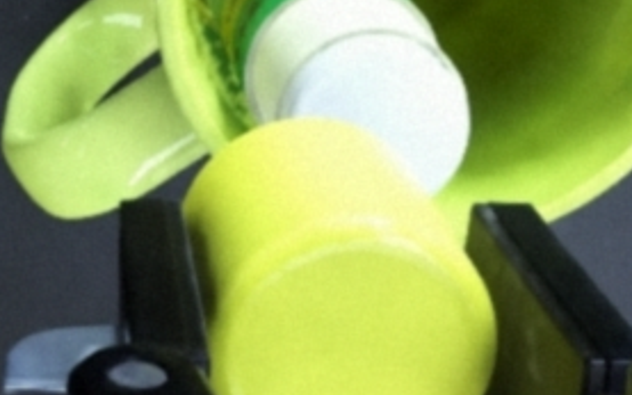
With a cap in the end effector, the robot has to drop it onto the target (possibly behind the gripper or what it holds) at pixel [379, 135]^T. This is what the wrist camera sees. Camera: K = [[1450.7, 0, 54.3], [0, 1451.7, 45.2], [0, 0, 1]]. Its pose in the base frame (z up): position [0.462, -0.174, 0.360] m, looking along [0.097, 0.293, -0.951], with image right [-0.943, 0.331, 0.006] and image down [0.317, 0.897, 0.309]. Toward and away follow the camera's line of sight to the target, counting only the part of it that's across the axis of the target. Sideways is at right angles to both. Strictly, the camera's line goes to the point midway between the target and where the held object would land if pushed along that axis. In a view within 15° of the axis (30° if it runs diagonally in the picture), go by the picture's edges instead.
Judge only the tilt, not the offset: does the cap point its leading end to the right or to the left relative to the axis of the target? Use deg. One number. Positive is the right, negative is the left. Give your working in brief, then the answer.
Leading end at (303, 236)
20 mm back along its center line: (334, 313)
If it were straight, that would be at (334, 316)
The difference has a component of 1.7 px to the right
At about 9.32 px/mm, that's 1.7 / 9.32 = 0.2 mm
Its back end leans asin(0.2 / 20) = 1° that way, so its leading end points to the left
Answer: -1

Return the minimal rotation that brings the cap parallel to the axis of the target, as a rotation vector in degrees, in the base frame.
[-1, 0, 0]

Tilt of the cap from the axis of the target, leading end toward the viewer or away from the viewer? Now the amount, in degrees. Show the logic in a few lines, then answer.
If it were straight, the cap would be seen about 27° from end-on
It's seen about 26° from end-on
Its back end leans 27 - 26 = 1° toward the viewer, so its leading end points away from the viewer
Answer: away, 1°

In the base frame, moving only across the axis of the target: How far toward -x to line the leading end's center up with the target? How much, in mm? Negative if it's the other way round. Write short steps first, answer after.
Move to the right ≈ 14.3 mm, along [-0.99, -0.14, 0.00]
Move away from the viewer ≈ 2.7 mm, along [-0.14, 0.99, 0.00]
x: 14.3 × -0.99 + 2.7 × -0.14 = -14.5 mm
Answer: 14.5

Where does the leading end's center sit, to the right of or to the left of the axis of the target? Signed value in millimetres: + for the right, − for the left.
-14.3

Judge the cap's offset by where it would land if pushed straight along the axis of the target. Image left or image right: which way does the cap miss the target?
Image left

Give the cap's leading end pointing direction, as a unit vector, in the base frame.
[0.01, 0.02, -1.00]

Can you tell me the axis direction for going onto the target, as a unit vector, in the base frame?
[0.00, 0.00, -1.00]
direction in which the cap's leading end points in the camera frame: [-0.01, -0.29, 0.96]

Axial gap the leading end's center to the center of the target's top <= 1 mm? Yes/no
no
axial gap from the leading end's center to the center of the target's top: 22.8 mm
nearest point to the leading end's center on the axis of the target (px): (420, 204)
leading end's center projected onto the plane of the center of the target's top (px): (274, 163)
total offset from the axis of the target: 14.5 mm
